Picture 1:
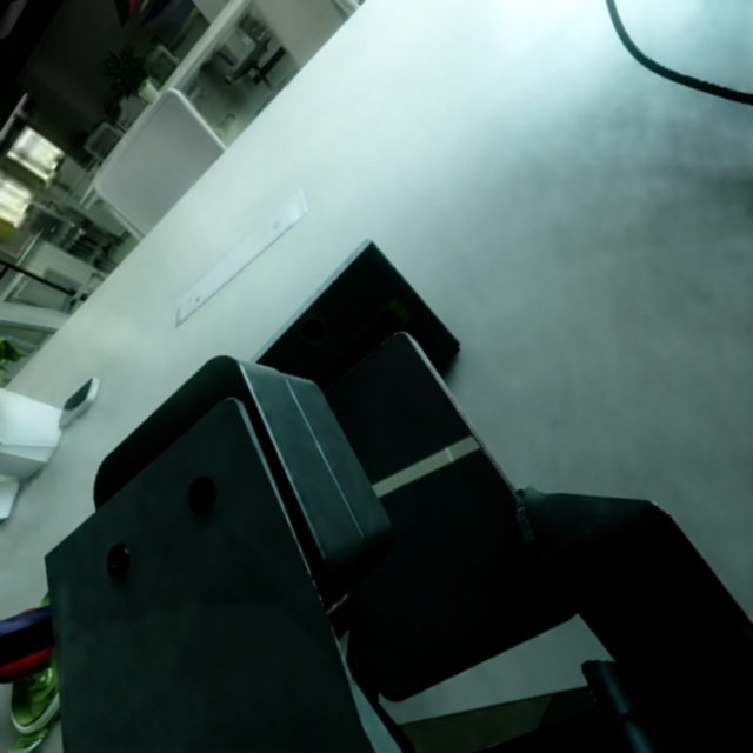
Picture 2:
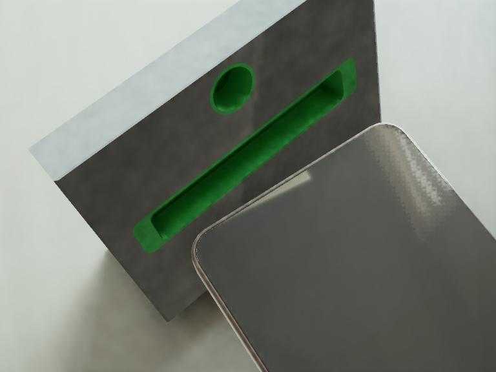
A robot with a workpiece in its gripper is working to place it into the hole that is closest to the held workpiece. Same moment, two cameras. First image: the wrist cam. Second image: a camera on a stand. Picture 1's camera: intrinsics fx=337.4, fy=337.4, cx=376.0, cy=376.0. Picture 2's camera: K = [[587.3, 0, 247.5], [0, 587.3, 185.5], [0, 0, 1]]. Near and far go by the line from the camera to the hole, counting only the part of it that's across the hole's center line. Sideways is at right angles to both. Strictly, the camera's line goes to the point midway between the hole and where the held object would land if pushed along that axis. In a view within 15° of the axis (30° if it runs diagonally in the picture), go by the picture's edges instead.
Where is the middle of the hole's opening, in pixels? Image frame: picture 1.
(348, 361)
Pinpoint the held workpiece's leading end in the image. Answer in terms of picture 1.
(353, 373)
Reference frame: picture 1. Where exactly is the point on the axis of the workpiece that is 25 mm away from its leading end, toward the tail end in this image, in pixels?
(367, 403)
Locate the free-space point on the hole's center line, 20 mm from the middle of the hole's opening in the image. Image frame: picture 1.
(353, 374)
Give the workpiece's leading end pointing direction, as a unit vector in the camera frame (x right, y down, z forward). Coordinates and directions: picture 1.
[-0.35, -0.69, 0.63]
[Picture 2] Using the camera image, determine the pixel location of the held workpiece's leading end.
(289, 180)
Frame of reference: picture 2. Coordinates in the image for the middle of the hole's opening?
(254, 152)
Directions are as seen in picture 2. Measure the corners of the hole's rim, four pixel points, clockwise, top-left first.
(148, 217), (340, 67), (344, 97), (163, 241)
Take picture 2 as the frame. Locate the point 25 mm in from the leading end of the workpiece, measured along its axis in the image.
(333, 240)
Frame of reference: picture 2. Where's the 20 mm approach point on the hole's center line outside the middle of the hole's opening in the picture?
(291, 183)
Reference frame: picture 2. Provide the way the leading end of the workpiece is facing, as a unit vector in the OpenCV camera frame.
[-0.55, -0.78, 0.30]
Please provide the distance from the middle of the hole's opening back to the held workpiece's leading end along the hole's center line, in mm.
18.4
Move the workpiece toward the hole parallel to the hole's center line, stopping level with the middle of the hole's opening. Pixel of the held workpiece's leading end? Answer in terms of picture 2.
(254, 152)
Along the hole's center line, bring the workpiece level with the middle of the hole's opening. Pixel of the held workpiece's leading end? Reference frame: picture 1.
(348, 361)
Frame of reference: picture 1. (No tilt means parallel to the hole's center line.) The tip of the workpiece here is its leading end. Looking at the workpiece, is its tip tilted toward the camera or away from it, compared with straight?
toward
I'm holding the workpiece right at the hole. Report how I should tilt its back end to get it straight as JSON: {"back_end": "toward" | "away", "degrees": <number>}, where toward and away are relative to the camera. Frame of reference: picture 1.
{"back_end": "toward", "degrees": 22}
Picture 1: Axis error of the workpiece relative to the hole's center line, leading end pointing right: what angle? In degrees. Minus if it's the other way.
-1
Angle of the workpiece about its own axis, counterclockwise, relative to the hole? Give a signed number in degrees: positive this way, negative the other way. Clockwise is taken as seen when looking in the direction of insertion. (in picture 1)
-1
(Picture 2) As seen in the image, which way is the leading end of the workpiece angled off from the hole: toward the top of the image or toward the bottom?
top
